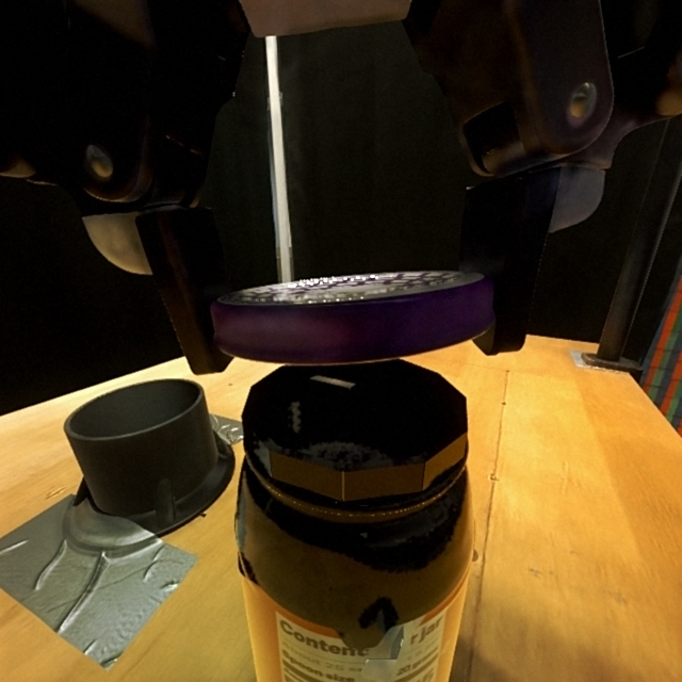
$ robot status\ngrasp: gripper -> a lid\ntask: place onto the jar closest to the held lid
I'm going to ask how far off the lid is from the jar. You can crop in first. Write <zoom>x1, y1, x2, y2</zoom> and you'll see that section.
<zoom>240, 240, 640, 640</zoom>
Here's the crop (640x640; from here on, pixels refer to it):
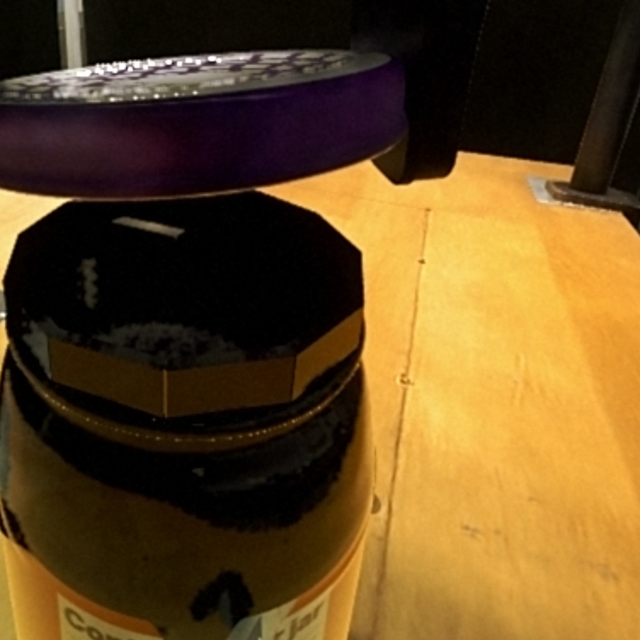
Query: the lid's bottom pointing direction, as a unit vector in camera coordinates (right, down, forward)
[0.09, 0.96, 0.28]
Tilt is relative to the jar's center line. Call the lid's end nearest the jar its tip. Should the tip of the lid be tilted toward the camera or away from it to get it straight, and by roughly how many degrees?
Away from the camera, 2°
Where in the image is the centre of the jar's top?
(183, 241)
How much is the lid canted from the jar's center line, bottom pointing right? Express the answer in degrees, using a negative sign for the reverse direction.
5
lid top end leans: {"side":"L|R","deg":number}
{"side":"L","deg":5}
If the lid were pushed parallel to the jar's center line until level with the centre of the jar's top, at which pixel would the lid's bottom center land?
(176, 238)
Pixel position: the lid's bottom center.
(177, 126)
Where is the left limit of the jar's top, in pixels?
(14, 238)
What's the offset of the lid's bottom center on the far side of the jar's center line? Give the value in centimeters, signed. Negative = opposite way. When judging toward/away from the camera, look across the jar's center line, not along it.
0.12
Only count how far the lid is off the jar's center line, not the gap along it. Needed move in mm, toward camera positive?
1.2 mm
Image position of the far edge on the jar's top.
(183, 180)
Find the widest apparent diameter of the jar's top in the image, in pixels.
361
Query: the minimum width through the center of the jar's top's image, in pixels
188
